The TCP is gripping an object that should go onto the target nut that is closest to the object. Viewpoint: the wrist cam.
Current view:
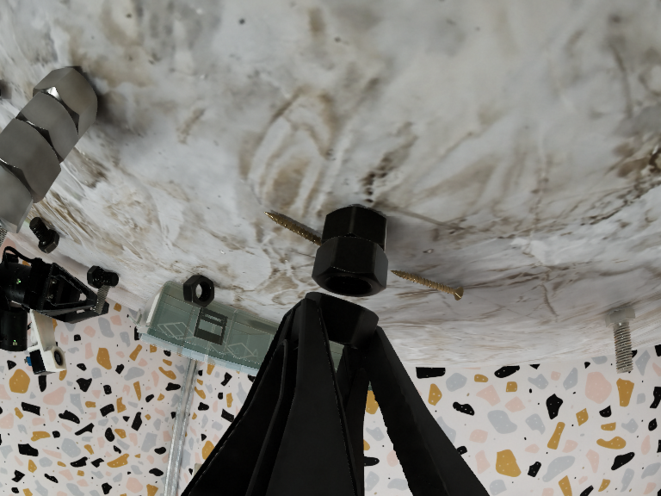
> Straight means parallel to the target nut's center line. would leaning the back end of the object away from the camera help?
no
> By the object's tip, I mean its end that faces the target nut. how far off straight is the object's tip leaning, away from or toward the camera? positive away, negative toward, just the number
-12°
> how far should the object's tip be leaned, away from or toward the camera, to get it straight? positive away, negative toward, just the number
+12°
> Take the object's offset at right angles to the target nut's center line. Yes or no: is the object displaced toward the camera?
No
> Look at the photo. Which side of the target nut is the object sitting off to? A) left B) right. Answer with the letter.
A
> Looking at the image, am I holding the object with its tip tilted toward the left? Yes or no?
No
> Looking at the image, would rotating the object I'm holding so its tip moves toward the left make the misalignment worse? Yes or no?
No
